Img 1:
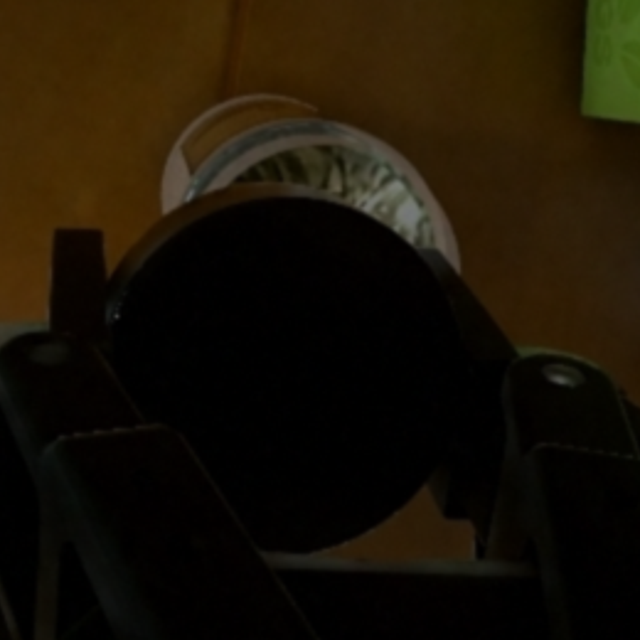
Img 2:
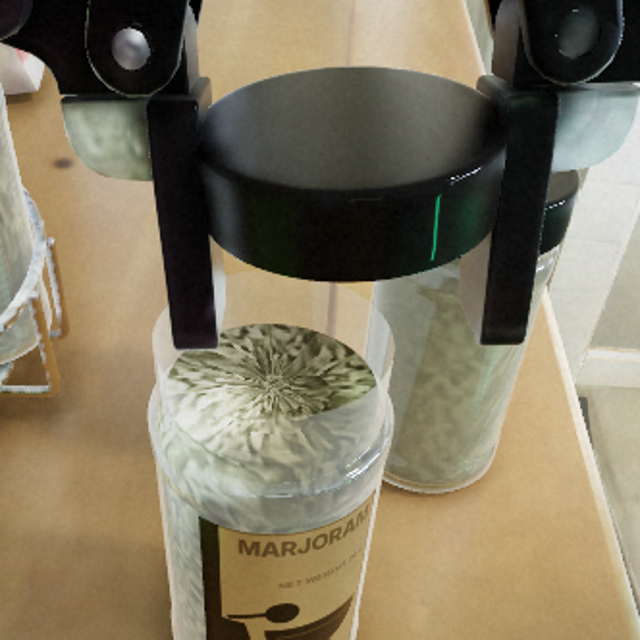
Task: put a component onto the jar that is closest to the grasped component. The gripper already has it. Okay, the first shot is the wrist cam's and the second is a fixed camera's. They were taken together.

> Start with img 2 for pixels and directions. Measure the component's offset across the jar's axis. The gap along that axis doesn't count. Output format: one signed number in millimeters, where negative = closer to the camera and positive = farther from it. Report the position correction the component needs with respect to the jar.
-6.2

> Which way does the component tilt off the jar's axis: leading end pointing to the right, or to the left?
Right
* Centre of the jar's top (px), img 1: [312, 263]
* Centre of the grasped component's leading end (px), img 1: [262, 352]
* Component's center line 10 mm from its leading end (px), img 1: [279, 376]
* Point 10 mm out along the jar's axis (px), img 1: [322, 277]
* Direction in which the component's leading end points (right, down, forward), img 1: [-0.07, -0.13, 0.99]
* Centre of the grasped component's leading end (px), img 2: [349, 203]
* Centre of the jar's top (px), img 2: [273, 386]
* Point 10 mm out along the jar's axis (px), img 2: [274, 340]
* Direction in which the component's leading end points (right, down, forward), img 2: [0.04, 0.71, 0.70]
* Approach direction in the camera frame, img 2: [-0.06, 0.71, 0.70]
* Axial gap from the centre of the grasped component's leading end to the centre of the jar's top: 32.2 mm
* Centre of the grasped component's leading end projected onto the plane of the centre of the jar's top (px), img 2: [333, 368]
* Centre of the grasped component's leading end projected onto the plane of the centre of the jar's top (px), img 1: [240, 295]
